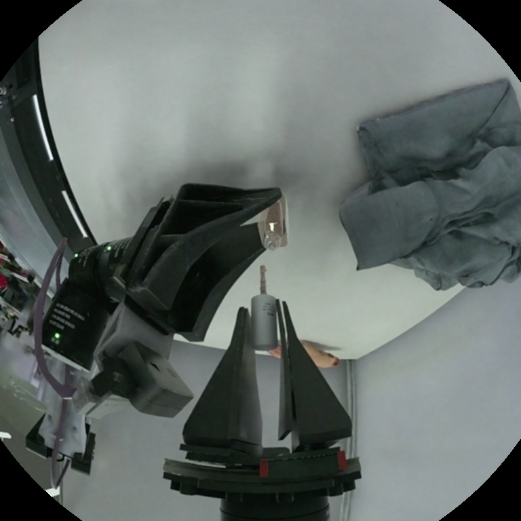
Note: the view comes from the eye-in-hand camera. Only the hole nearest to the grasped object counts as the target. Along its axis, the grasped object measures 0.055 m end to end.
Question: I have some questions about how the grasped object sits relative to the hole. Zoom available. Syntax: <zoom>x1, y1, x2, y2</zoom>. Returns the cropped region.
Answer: <zoom>190, 220, 290, 320</zoom>
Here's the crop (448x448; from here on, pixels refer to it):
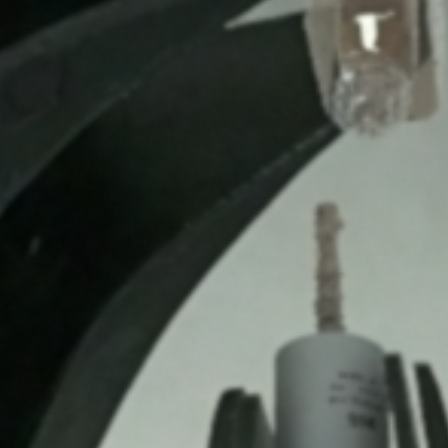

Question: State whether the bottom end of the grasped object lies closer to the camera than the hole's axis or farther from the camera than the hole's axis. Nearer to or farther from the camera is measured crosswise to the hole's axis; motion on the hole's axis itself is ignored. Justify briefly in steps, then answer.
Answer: Leading end at [327, 204], hole at [370, 119]
Gap along the axis ≈ 15.3 mm
Pushed straight in, it lands at [335, 127]
Its miss has a component of 11.0 px farther from the camera
Scale that way ≈ 4.37 px/mm
Offset = 11.0 / 4.37 = 2.5 mm
Final answer: farther

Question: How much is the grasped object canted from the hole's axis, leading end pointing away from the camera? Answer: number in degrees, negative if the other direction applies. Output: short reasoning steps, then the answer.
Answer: Leading end at [327, 204]
30 mm back along its center line: [331, 390]
If it were straight, that would be at [309, 387]
The difference has a component of 2.2 px farther from the camera
At about 3.5 px/mm, that's 2.2 / 3.5 = 0.6 mm
Its tail end leans asin(0.6 / 30) = 1° that way, so its leading end points closer to the camera
Final answer: -1

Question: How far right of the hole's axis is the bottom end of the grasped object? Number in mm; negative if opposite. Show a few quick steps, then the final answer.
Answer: Leading end at [327, 204], hole at [370, 119]
Gap along the axis ≈ 15.3 mm
Pushed straight in, it lands at [335, 127]
Its miss has a component of 34.6 px left
Scale that way ≈ 6.48 px/mm
Offset = 34.6 / 6.48 = 5.3 mm
Final answer: -5.3
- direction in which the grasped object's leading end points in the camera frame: [-0.01, -0.79, 0.62]
